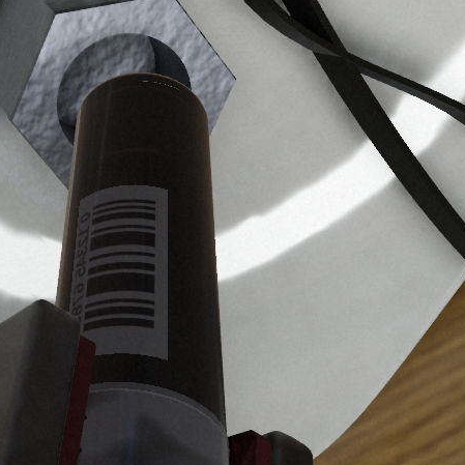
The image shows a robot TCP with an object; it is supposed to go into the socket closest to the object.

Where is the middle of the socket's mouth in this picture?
[124, 100]
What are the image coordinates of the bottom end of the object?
[141, 119]
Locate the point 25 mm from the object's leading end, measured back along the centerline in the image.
[137, 252]
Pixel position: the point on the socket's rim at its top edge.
[128, 33]
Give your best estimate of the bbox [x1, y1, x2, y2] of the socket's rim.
[56, 33, 191, 165]
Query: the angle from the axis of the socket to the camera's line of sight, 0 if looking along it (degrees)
23°
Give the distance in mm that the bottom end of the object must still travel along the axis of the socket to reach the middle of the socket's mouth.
11.0 mm
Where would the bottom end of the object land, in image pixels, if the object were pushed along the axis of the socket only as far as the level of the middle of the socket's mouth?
[120, 97]
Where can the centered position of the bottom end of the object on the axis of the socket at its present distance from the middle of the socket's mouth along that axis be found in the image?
[146, 122]
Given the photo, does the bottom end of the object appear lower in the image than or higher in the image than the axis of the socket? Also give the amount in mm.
Higher, 0.5 mm
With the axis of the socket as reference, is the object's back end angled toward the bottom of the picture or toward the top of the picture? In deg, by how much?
Down, 23°
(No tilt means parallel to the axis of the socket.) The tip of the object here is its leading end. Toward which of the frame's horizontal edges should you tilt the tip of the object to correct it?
Toward the bottom edge
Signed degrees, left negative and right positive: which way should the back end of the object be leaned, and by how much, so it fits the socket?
+15°
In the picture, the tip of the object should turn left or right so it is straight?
left
